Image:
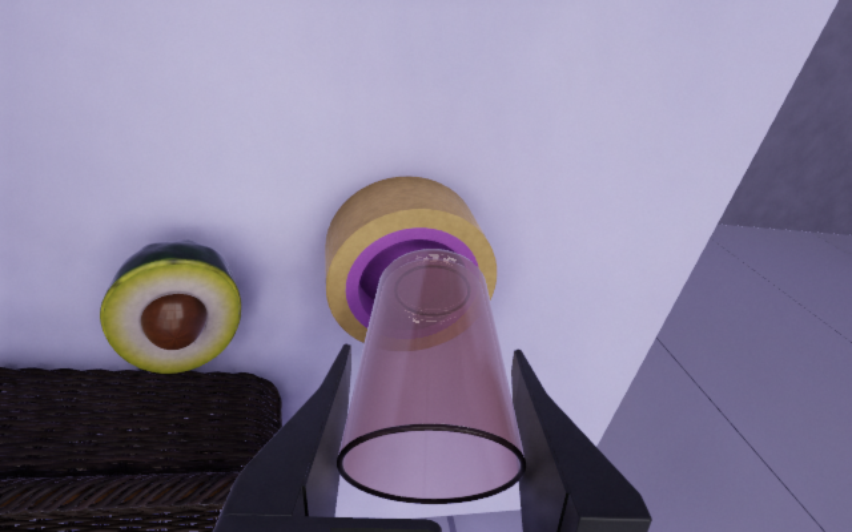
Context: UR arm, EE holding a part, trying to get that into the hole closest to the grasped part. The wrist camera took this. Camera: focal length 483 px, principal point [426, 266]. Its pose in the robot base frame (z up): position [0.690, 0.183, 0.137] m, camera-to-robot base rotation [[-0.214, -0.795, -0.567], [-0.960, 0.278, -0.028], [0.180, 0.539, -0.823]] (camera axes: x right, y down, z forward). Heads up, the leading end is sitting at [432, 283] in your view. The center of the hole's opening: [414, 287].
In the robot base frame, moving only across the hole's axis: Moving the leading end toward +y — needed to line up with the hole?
yes
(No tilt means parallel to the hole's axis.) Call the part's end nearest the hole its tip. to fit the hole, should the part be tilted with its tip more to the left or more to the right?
left
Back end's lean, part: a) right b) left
b
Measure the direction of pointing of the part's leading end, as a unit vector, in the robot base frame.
[0.16, -0.23, -0.96]
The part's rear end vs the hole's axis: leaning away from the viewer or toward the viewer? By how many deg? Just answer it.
9° away
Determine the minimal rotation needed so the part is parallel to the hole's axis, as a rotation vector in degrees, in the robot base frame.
[14, 10, 0]
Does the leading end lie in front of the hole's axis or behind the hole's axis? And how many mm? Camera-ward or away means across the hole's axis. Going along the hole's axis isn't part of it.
4.7 mm in front
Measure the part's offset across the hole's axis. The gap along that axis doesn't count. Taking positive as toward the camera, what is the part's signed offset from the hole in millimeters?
+4.7 mm
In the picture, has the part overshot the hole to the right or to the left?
It has overshot to the right.
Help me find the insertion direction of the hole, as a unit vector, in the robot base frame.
[0.00, 0.00, -1.00]
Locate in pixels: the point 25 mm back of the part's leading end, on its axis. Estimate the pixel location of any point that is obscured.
[432, 322]
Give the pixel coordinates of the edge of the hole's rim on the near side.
[399, 242]
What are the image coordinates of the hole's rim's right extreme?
[466, 271]
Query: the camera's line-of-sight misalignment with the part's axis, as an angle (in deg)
47
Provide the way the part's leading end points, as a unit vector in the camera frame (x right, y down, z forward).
[0.02, -0.71, 0.70]
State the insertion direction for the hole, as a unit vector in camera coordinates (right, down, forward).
[-0.18, -0.54, 0.82]
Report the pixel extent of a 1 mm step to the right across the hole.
1.9
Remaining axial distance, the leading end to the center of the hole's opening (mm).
7.3 mm
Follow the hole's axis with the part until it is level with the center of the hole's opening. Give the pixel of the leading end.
[429, 275]
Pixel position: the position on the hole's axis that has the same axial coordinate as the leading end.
[416, 295]
